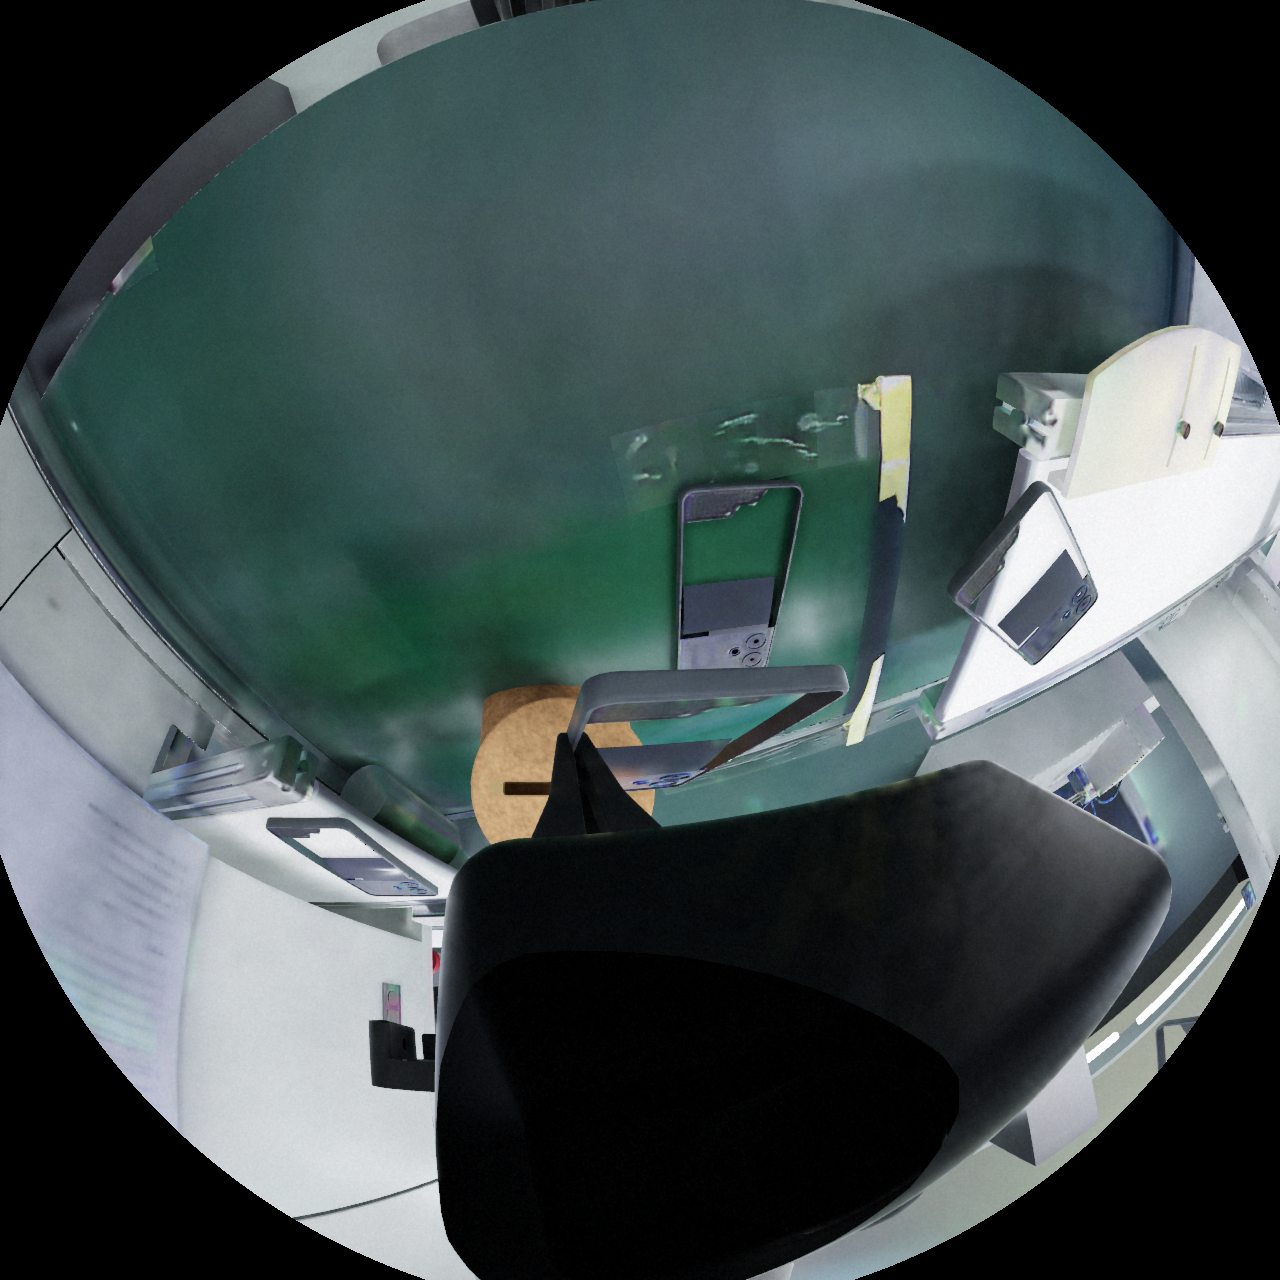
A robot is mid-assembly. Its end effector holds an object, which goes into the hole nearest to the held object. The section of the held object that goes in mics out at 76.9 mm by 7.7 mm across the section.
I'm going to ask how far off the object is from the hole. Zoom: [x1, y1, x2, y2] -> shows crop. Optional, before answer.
[360, 530, 790, 960]
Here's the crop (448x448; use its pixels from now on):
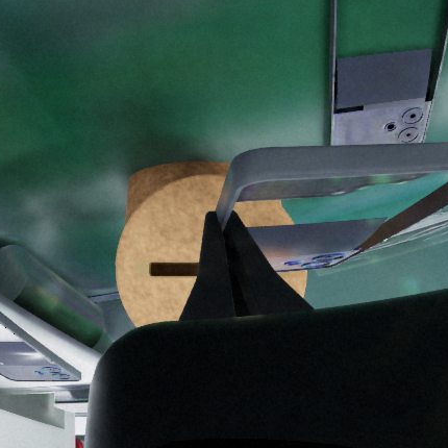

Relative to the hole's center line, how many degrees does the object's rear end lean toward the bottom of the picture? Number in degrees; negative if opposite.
-8.7

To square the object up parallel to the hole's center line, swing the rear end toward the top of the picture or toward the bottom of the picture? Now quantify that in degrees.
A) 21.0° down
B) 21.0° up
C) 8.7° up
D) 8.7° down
D

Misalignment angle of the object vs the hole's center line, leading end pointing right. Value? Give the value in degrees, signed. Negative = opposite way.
0.2

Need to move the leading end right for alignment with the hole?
No

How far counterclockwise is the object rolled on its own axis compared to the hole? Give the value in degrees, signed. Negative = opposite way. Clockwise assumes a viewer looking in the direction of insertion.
2.2

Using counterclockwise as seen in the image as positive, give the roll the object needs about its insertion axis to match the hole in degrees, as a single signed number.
-2.2
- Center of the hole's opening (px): (212, 269)
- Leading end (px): (267, 267)
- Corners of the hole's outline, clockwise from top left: (148, 262), (274, 260), (275, 274), (149, 276)
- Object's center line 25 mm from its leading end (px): (276, 259)
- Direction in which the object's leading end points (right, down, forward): [-0.22, 0.46, 0.86]
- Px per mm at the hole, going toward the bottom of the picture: 1.6
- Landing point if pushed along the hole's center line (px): (257, 268)
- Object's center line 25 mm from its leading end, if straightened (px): (276, 266)
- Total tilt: 8.7°
